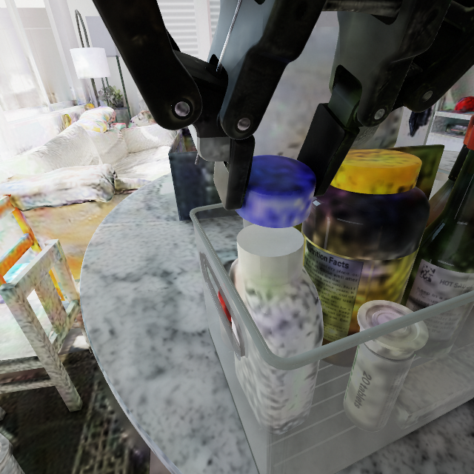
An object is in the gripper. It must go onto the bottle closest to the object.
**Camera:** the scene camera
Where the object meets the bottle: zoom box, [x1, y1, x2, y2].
[200, 130, 340, 270]
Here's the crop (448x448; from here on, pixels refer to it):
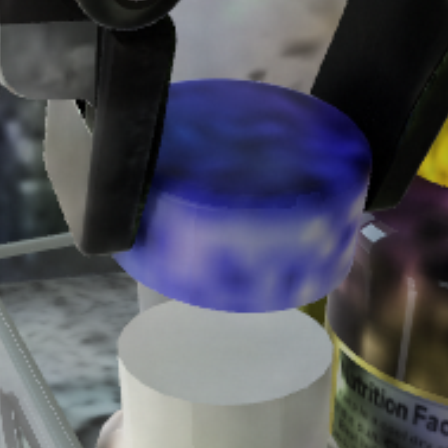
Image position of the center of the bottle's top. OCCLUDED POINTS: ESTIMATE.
(224, 342)
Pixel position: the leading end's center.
(227, 236)
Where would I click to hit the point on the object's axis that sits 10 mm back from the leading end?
(234, 178)
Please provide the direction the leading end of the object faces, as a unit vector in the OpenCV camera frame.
[-0.03, 0.77, 0.63]
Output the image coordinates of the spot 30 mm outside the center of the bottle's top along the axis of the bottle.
(228, 166)
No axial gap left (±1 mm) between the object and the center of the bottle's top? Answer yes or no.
No
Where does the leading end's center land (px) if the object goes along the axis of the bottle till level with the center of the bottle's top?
(224, 342)
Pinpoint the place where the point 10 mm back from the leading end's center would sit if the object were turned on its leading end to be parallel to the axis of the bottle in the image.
(228, 174)
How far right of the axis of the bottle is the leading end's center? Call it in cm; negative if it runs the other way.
0.0
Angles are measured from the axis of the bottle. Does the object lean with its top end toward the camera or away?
toward
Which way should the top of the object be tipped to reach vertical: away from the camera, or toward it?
away
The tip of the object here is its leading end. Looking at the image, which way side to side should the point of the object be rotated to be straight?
Right
